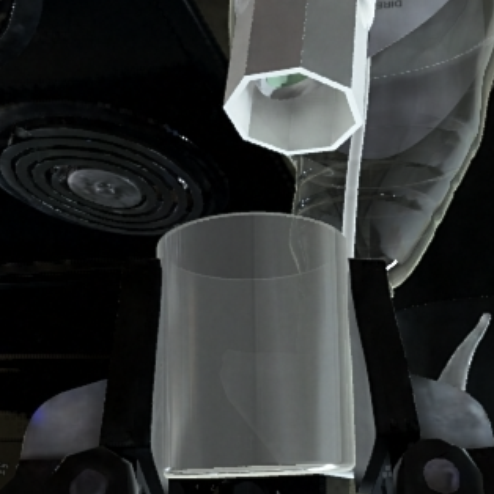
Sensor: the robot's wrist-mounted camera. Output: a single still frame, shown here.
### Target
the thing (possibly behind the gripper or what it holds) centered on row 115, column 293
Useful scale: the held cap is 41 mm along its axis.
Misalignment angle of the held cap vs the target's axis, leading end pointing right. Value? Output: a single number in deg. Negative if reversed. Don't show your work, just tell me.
-8
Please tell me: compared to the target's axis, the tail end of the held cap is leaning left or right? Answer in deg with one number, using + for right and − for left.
8
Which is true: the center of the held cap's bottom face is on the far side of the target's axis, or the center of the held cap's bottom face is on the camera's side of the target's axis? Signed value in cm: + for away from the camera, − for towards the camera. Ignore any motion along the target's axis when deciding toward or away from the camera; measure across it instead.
-0.4
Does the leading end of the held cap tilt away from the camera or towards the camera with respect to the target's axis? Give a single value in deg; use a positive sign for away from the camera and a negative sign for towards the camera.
-4
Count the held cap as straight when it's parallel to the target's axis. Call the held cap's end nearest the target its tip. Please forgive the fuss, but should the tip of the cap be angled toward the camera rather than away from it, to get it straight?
No
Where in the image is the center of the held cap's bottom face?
[252, 251]
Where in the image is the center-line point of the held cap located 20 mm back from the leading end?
[255, 354]
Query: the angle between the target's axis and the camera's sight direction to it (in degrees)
53
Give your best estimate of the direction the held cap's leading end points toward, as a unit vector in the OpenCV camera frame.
[-0.04, -0.96, 0.28]
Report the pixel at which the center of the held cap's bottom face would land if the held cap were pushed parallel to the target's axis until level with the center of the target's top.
[270, 101]
